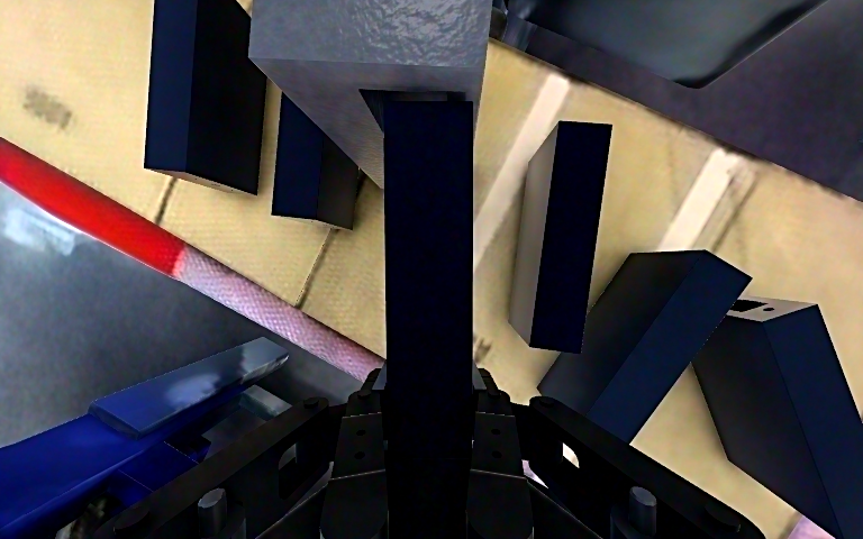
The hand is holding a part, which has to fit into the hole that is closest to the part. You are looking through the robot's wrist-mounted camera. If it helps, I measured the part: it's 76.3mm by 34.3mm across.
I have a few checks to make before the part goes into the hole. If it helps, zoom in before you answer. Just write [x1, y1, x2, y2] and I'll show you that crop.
[140, 0, 670, 530]
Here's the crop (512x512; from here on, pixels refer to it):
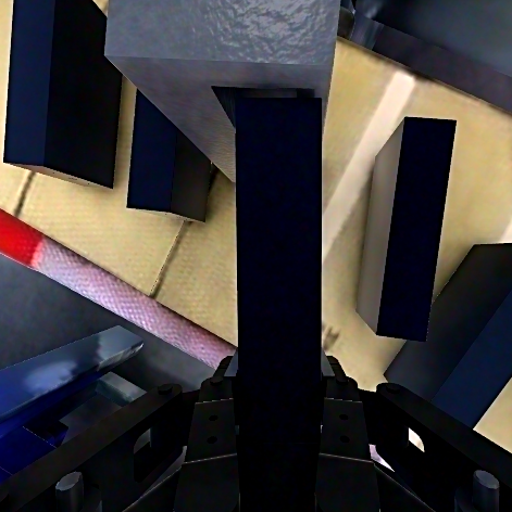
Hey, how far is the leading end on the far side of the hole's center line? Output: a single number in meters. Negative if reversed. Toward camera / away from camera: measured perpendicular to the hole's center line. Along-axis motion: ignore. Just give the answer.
-0.006
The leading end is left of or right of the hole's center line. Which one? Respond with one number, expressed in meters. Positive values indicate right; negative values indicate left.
0.007
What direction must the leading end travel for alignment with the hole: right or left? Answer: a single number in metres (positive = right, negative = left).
-0.007
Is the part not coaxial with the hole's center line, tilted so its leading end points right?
no
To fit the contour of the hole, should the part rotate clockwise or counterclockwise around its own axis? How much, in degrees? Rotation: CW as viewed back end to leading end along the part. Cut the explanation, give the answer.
counterclockwise, 5.9°
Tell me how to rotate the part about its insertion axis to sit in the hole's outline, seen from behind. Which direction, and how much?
Counterclockwise, 5.9 degrees
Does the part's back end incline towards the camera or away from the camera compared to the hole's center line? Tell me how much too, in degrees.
away, 0.3°
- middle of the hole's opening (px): (266, 132)
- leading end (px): (278, 137)
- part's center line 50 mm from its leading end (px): (278, 231)
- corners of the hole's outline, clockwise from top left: (210, 85), (296, 90), (300, 159), (250, 155)
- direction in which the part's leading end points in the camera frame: [-0.01, -1.00, -0.05]
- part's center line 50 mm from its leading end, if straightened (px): (268, 230)
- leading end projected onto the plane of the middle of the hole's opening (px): (279, 128)
